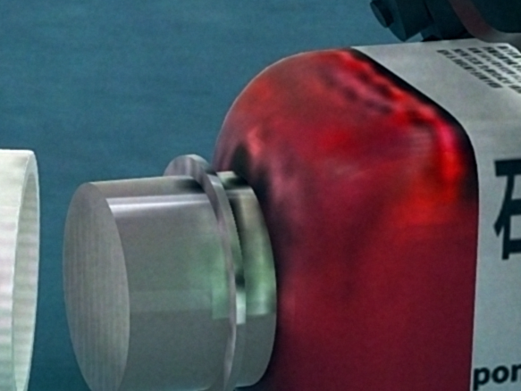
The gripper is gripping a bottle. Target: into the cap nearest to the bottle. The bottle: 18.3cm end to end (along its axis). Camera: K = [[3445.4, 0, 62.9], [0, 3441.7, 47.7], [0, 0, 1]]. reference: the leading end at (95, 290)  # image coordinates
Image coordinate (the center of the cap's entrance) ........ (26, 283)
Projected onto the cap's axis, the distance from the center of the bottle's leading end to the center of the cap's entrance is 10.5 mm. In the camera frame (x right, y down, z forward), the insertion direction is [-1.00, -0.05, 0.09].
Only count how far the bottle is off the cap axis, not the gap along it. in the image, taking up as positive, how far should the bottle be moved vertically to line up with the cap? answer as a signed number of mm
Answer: +0.6 mm
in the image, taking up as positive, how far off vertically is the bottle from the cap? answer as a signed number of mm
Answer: -0.6 mm
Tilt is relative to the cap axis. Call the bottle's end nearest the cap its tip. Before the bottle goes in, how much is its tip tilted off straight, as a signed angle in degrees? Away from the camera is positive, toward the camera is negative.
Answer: -22°
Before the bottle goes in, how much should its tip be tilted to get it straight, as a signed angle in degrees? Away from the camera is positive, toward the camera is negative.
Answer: +22°
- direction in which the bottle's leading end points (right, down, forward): [-0.95, 0.06, -0.29]
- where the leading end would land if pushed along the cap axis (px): (26, 287)
